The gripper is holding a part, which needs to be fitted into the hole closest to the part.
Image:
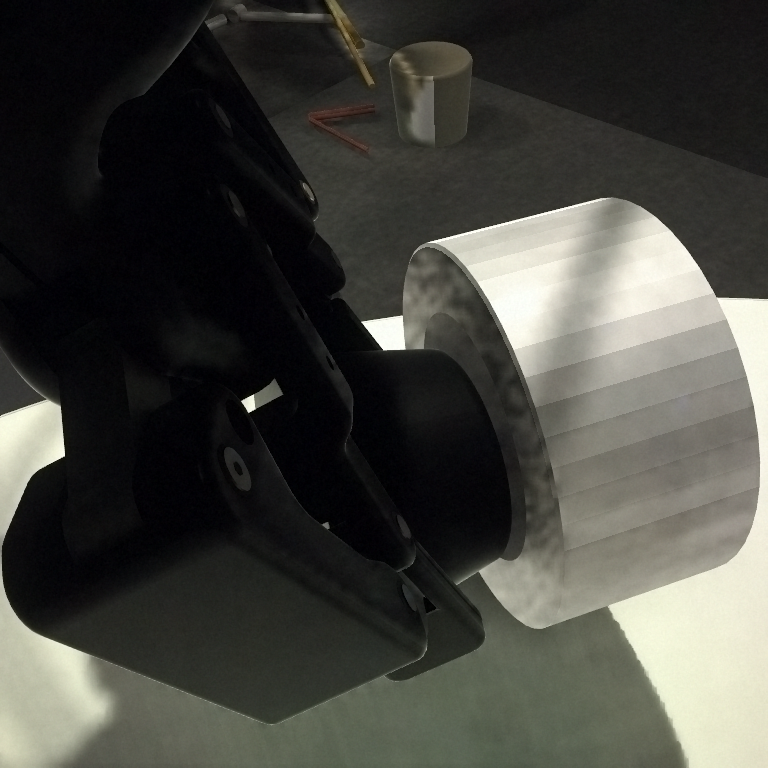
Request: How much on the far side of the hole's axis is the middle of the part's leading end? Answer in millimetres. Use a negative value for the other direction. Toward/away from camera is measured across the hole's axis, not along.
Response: -7.6
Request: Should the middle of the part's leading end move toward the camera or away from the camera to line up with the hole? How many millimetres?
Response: Away, 7.6 mm
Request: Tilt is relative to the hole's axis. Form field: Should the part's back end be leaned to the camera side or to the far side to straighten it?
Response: The back end should be leaned 3° to the far side.
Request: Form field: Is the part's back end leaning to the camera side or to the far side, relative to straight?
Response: The back end leans 3° to the camera side.
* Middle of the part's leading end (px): [463, 453]
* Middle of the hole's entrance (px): [470, 436]
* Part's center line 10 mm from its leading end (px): [420, 466]
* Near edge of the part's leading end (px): [501, 442]
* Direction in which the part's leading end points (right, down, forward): [0.93, -0.26, 0.26]
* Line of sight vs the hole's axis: 74 degrees
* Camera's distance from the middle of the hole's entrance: 22.8 cm
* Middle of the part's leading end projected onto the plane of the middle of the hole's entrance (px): [483, 447]
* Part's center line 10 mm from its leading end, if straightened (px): [420, 466]
